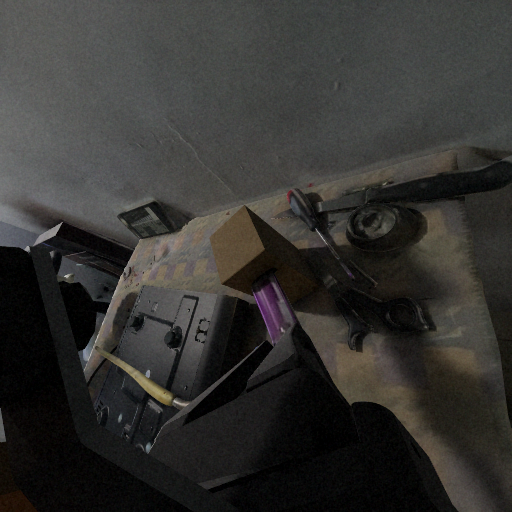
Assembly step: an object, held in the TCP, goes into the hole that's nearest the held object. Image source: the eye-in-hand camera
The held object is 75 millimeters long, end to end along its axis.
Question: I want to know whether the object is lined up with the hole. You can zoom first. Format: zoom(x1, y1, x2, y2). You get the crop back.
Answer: zoom(210, 220, 310, 320)
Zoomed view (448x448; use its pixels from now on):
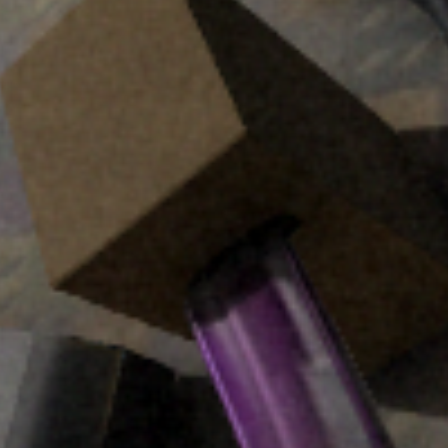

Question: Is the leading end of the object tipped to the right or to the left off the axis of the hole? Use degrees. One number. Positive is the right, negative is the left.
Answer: -1

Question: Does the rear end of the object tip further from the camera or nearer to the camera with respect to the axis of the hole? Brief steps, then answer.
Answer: If it were straight, the object would be seen about 58° from end-on
It's seen about 63° from end-on
Its rear end leans 63 - 58 = 5° further from the camera, so its leading end points nearer to the camera
Final answer: Further

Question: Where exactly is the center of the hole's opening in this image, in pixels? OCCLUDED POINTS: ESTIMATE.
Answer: [241, 255]

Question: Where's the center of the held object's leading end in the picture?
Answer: [232, 271]

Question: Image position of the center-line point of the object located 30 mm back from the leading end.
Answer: [300, 429]

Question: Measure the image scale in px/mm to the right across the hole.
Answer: 5.7

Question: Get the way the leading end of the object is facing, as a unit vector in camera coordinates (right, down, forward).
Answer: [-0.34, -0.76, 0.56]

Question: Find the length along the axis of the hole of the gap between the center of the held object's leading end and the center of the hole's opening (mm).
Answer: 3.6 mm

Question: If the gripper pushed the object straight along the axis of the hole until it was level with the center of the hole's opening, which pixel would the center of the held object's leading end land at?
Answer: [226, 255]

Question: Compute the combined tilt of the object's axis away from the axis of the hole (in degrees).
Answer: 5°
